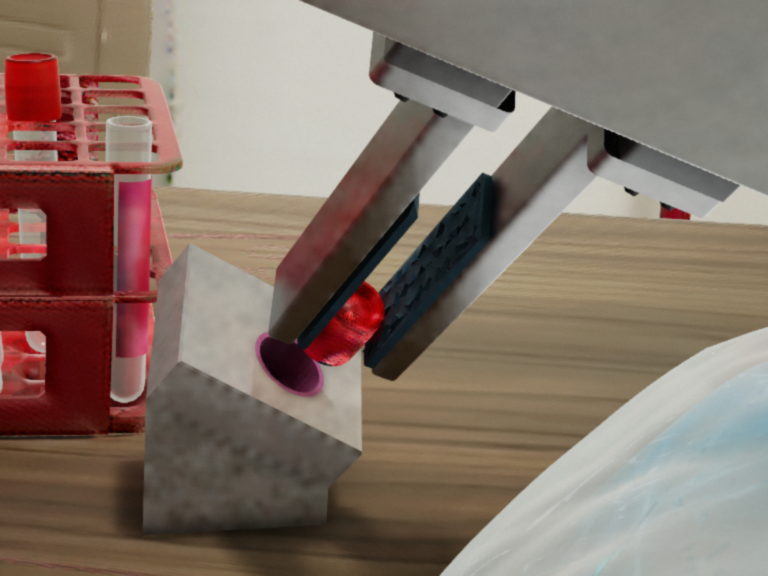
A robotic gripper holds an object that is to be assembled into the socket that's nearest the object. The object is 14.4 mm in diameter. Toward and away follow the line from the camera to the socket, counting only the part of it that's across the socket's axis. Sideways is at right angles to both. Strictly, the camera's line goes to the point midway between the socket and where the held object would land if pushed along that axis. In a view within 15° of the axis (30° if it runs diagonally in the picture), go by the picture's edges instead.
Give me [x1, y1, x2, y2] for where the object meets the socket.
[210, 230, 420, 440]
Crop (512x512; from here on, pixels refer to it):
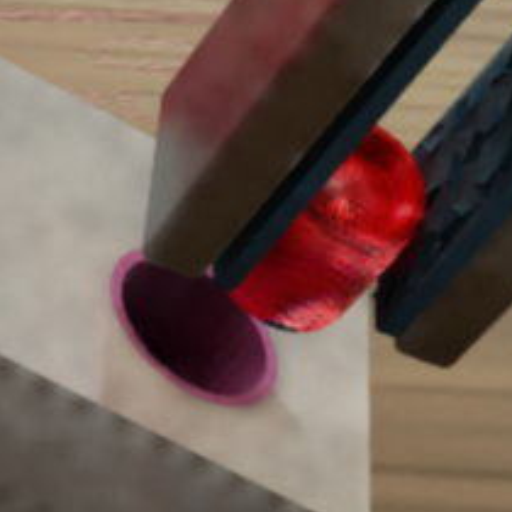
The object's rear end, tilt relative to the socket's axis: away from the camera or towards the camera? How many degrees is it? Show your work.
If it were straight, the object would be seen about 57° from end-on
It's seen about 39° from end-on
Its rear end leans 57 - 39 = 18° towards the camera, so its leading end points away from the camera
So: Towards, 18 deg
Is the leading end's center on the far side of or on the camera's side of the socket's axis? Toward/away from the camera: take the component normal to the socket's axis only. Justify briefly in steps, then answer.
Leading end at [281, 264], socket at [194, 326]
Gap along the axis ≈ 14.0 mm
Pushed straight in, it lands at [196, 357]
Its miss has a component of 21.5 px towards the camera
Scale that way ≈ 6.08 px/mm
Offset = 21.5 / 6.08 = 3.5 mm
So: Camera's side
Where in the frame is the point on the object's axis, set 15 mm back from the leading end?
[354, 186]
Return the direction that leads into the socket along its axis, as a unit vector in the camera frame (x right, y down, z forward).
[-0.58, 0.63, 0.52]
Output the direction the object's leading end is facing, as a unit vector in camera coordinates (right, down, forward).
[-0.45, 0.48, 0.75]
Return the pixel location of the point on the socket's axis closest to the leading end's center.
[279, 233]
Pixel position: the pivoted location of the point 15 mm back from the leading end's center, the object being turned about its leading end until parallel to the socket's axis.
[375, 161]
